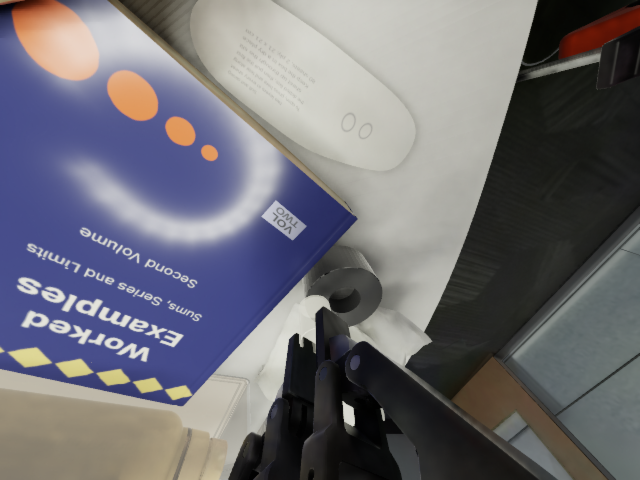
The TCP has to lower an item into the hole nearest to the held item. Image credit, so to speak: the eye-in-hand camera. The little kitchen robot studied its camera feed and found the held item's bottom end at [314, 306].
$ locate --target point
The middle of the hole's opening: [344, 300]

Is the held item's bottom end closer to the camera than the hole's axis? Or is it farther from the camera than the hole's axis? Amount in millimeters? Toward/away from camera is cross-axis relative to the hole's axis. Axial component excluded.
18.7 mm closer

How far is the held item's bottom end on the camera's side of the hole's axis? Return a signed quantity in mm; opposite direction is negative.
18.7

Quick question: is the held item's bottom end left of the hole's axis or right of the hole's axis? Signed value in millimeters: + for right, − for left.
-24.4

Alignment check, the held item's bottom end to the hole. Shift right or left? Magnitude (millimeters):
24.4 mm right
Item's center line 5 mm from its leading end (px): [314, 311]
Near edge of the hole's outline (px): [341, 288]
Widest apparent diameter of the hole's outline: 33 px
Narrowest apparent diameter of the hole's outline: 25 px
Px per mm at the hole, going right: 1.2
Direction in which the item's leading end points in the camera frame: [-0.12, -0.45, 0.89]
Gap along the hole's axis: 16.5 mm
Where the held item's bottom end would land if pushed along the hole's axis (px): [311, 291]
